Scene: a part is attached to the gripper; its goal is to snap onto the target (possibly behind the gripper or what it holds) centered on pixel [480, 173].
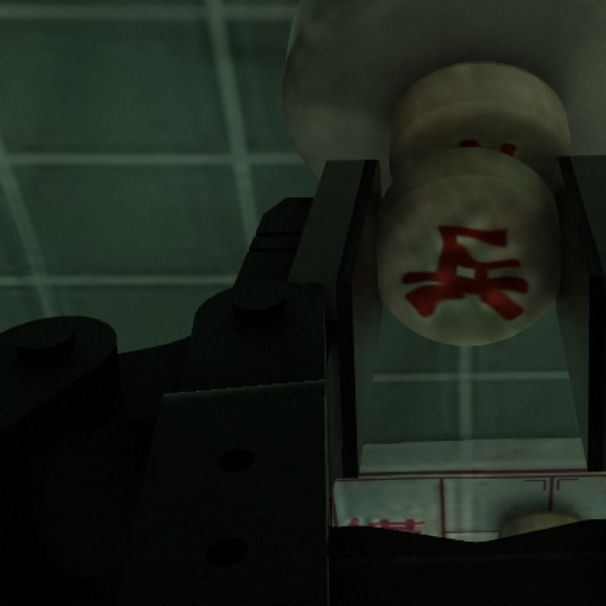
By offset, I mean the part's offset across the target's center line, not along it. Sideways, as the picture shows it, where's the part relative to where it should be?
Too far left

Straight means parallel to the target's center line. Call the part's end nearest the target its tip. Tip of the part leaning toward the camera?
No

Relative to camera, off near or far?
Far

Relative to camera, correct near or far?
Near
